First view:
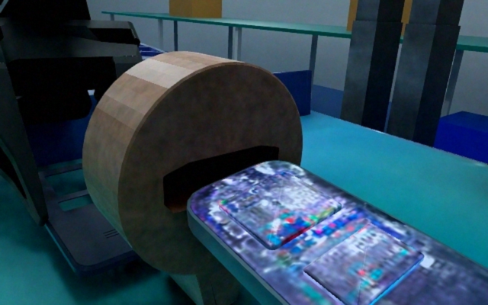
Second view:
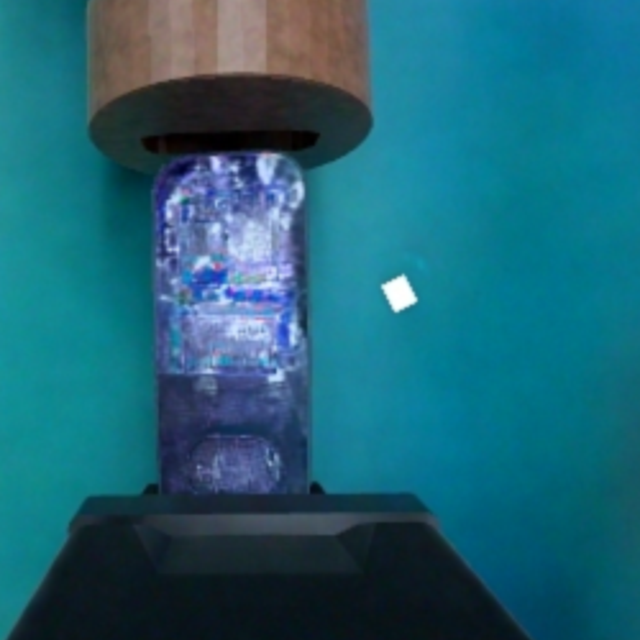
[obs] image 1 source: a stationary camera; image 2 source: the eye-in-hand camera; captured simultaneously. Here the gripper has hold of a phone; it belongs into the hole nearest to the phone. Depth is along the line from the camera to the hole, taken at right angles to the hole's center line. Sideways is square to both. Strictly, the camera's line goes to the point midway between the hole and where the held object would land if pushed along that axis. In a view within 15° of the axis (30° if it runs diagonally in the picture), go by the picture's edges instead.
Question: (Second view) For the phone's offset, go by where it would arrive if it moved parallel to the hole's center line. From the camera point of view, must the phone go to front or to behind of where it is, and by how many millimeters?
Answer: To front, 2.4 mm
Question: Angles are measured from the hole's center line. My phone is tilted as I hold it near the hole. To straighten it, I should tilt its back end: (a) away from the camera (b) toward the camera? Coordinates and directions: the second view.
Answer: b
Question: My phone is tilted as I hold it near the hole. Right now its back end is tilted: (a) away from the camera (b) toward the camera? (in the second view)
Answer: a
